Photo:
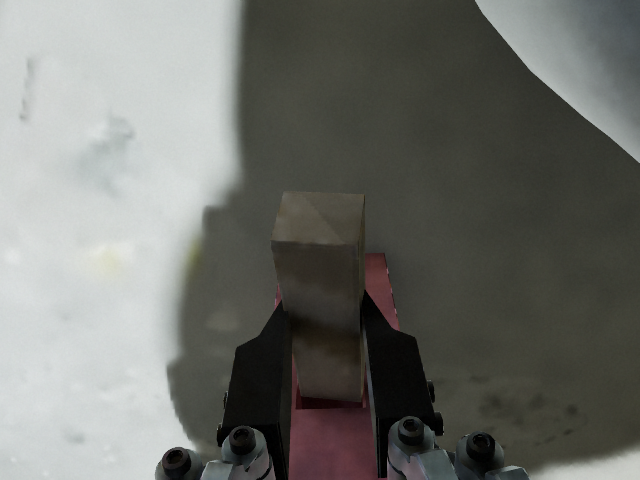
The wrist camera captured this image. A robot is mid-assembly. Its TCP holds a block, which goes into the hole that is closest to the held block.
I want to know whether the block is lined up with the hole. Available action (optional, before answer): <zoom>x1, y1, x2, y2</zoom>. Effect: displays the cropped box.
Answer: <zoom>180, 140, 510, 470</zoom>
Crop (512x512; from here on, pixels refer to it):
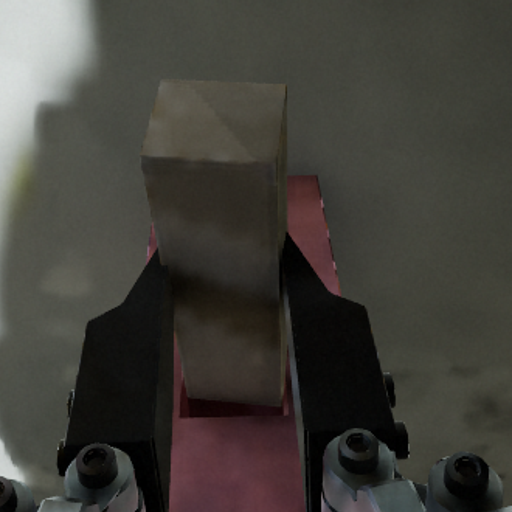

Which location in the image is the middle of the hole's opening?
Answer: (233, 382)

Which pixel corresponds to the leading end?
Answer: (239, 366)

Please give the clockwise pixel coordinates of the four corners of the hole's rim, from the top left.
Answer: (183, 352), (282, 349), (288, 415), (179, 418)

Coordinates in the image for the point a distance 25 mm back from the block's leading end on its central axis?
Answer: (233, 310)

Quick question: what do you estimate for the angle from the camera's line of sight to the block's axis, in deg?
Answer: 28.9

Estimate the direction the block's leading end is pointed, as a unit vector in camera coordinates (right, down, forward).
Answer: [0.07, 0.69, 0.72]

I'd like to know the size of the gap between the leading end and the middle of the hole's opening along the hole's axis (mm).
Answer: 4.4

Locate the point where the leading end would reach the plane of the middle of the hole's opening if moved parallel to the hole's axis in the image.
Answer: (239, 380)

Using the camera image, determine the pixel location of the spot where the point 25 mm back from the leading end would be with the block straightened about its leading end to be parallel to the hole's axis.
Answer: (235, 284)

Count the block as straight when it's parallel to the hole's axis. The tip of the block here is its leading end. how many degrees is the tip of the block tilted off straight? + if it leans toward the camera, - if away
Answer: -18.0°

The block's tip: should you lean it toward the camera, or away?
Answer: toward

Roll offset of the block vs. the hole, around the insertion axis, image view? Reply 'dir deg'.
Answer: cw 8.7

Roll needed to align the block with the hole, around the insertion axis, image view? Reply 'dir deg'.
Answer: ccw 8.7

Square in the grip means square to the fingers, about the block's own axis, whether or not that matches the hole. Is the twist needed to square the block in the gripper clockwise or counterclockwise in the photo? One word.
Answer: counterclockwise

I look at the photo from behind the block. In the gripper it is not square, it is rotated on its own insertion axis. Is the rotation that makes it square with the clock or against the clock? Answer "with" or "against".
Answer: against

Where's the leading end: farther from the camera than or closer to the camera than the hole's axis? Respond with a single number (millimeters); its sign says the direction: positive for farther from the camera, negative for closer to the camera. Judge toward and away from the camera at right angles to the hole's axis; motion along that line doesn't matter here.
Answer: 0.7

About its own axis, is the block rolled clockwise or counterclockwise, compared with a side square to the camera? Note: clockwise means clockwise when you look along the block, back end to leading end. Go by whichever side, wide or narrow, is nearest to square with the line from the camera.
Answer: clockwise

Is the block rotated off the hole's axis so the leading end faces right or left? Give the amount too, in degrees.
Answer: 1.4° right

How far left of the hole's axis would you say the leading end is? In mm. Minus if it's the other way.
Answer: -1.6

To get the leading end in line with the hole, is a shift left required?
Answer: yes
